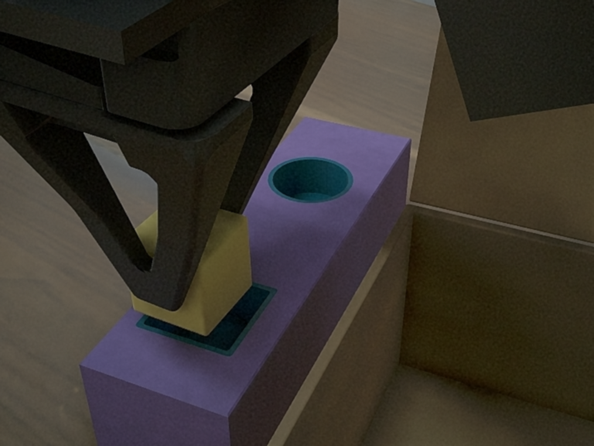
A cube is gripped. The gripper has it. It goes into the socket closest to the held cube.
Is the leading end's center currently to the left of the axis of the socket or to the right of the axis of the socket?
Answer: Left
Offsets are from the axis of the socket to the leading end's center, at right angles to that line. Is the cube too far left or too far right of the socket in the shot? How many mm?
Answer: Left, 3.9 mm
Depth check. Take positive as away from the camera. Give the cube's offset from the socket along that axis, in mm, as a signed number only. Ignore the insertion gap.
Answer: +0.7
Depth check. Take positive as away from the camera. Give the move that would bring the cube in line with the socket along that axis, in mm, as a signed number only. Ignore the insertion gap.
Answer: -0.7
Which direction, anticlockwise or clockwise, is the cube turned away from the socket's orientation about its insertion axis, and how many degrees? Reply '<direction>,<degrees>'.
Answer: clockwise,4
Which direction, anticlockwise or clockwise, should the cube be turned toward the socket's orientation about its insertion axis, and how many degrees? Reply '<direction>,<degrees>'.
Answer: anticlockwise,4
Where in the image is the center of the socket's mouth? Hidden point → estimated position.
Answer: (208, 307)
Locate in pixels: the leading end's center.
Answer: (194, 298)
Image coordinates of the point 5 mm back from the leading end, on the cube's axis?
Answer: (192, 284)
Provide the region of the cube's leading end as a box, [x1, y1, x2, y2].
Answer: [132, 262, 253, 338]
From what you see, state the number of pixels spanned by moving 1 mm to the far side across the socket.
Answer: 2.2
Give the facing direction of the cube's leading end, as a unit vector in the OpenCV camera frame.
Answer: [0.02, 0.82, 0.57]
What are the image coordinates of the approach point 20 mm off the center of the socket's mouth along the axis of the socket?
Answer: (203, 254)
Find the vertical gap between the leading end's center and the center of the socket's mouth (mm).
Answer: 3.6 mm
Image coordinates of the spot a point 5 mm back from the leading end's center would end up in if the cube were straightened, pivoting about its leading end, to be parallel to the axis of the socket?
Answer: (192, 285)
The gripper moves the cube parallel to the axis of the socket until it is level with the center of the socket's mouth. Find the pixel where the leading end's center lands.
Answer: (195, 307)
